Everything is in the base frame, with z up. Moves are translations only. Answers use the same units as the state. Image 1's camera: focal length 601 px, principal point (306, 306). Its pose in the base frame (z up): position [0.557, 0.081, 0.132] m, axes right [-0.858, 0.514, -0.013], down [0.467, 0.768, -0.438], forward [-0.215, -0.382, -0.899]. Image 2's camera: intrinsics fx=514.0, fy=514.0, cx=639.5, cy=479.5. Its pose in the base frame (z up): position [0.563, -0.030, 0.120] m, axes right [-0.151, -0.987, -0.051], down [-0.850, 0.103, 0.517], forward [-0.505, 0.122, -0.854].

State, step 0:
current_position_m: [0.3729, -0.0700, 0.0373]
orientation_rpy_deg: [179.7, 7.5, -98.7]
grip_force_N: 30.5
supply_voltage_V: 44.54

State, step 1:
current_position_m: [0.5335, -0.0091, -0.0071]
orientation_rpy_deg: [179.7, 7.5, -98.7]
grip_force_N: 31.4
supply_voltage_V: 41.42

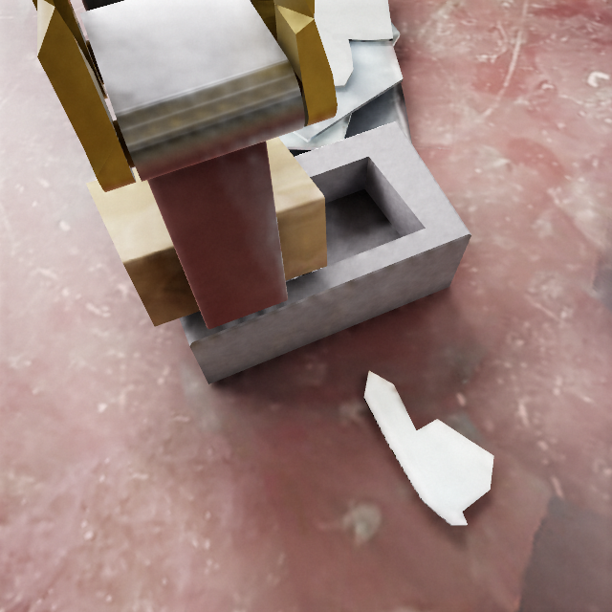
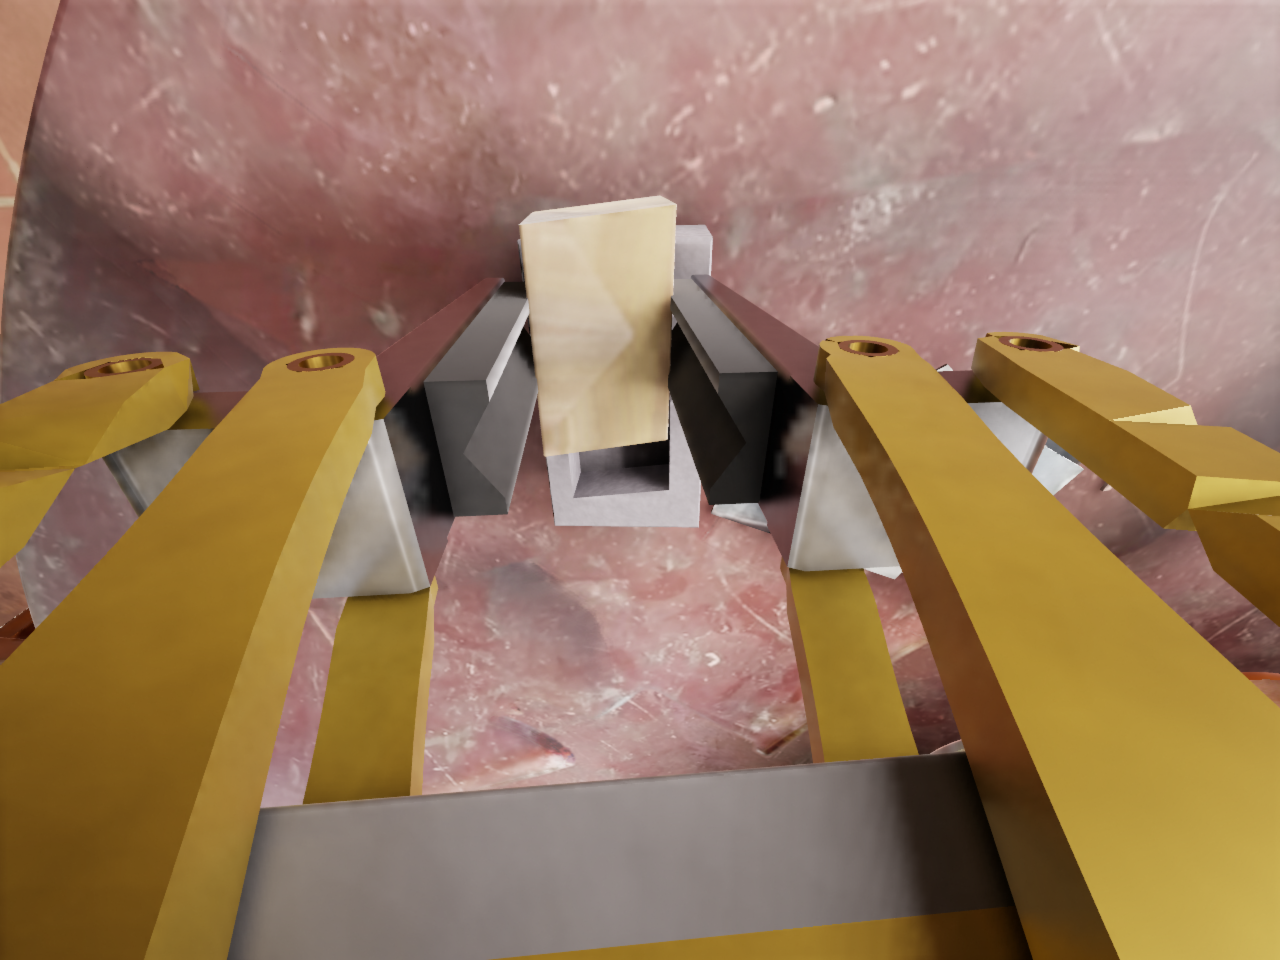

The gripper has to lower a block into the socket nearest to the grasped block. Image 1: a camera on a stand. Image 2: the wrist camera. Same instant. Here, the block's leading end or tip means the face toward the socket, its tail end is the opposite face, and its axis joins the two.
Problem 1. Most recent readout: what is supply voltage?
41.42 V
